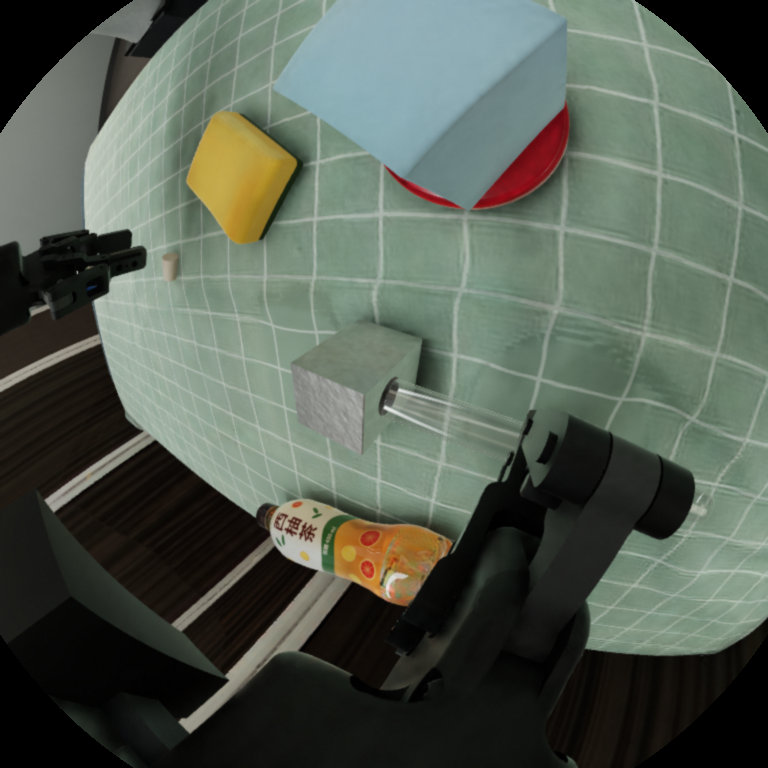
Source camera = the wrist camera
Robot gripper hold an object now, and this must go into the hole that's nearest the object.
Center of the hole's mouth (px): [389, 396]
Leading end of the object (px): [390, 398]
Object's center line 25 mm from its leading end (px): [439, 415]
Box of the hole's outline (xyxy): [378, 376, 399, 415]
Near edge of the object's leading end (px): [385, 396]
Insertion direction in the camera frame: [-0.87, -0.35, 0.36]
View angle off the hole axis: 71°
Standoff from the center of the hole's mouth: 2.0 mm
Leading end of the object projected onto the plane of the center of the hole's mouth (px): [387, 396]

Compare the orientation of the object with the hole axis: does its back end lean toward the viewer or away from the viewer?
Away

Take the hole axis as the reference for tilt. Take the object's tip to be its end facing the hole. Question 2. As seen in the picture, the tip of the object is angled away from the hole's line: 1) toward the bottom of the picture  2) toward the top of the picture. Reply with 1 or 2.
1

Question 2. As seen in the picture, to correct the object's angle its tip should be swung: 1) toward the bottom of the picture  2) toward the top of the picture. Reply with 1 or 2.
2
